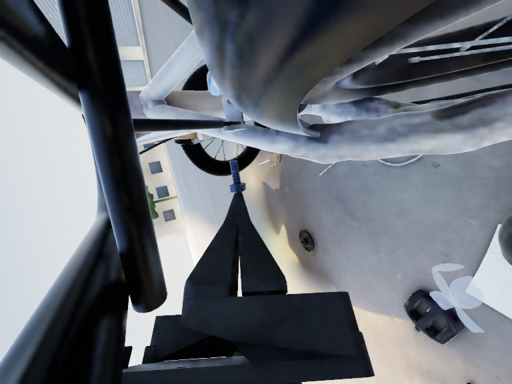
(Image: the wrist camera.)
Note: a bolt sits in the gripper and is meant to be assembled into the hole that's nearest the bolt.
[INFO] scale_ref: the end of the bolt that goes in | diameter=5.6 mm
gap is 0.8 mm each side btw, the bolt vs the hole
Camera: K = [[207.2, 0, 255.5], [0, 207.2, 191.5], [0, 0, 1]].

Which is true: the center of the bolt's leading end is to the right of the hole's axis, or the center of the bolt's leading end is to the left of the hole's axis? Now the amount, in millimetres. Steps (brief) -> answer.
Leading end at x=233, y=160, hole at x=231, y=130
Gap along the axis ≈ 20.3 mm
Pushed straight in, it lands at x=228, y=130
Its miss has a component of 3.4 px left
Scale that way ≈ 1.47 px/mm
Offset = 3.4 / 1.47 = 2.3 mm
So: left, 2.3 mm
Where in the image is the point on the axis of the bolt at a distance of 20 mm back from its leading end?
x=238, y=188
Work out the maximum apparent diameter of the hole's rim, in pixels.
10 px
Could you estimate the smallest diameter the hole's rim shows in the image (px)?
1 px
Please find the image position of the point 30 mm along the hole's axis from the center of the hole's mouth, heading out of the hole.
x=238, y=173
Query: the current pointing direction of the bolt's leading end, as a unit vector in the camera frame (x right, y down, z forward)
[-0.15, -0.96, -0.24]
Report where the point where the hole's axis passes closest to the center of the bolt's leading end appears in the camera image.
x=236, y=160
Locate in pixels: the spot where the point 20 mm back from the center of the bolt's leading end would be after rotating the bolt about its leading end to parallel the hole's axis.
x=238, y=188
